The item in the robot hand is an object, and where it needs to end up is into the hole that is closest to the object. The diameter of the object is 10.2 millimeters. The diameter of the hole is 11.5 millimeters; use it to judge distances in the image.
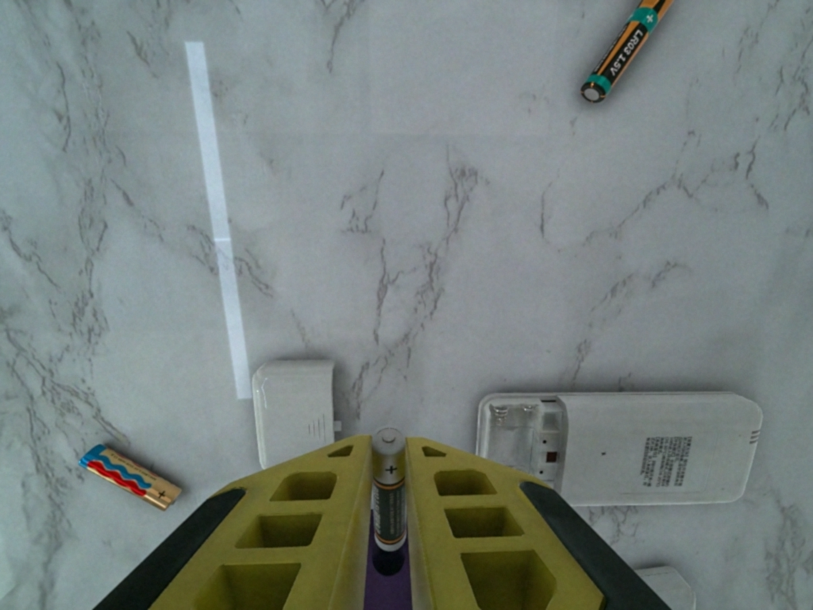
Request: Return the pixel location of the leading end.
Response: (390, 535)
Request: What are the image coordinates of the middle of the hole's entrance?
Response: (388, 555)
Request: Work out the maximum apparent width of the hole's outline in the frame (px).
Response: 40 px
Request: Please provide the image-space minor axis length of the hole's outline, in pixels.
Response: 33 px
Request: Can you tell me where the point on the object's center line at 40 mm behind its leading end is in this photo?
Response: (389, 447)
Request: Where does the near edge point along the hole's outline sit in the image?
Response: (388, 576)
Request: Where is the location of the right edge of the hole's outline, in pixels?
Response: (405, 553)
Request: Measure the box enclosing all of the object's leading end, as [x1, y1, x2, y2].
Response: [374, 519, 406, 552]
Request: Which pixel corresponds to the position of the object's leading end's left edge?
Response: (374, 536)
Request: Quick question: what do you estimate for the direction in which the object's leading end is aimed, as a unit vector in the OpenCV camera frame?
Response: [-0.01, 0.90, 0.43]
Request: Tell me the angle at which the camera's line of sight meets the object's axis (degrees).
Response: 29°
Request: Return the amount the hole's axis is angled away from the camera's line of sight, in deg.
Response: 19°
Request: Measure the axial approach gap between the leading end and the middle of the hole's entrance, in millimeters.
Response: 10.8 mm
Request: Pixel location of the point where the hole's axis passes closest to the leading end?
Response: (388, 541)
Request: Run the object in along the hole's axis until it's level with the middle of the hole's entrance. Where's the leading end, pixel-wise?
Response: (390, 549)
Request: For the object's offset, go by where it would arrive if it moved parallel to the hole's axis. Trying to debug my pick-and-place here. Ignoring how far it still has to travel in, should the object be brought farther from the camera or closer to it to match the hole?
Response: Closer
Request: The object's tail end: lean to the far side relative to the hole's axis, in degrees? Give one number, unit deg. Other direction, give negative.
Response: 8
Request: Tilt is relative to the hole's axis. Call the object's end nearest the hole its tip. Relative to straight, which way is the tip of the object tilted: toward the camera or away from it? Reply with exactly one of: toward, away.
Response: toward
